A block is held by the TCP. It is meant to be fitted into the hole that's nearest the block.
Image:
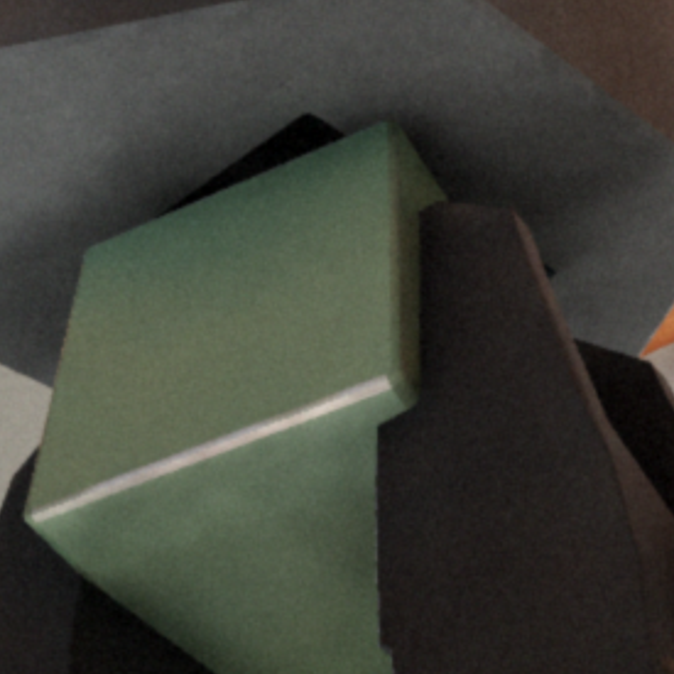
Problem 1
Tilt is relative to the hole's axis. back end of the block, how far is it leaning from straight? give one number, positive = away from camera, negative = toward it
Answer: -12°

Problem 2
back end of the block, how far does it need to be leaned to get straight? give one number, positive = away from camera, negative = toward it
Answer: +12°

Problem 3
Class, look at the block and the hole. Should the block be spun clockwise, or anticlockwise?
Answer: anticlockwise

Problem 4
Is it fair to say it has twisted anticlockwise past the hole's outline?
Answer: No

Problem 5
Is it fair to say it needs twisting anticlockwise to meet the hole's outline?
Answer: Yes

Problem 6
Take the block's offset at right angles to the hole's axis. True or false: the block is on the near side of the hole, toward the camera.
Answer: True

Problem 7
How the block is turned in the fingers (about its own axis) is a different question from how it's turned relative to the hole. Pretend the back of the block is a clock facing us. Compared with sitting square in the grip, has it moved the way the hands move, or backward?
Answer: It has moved the way the hands move, 8°.
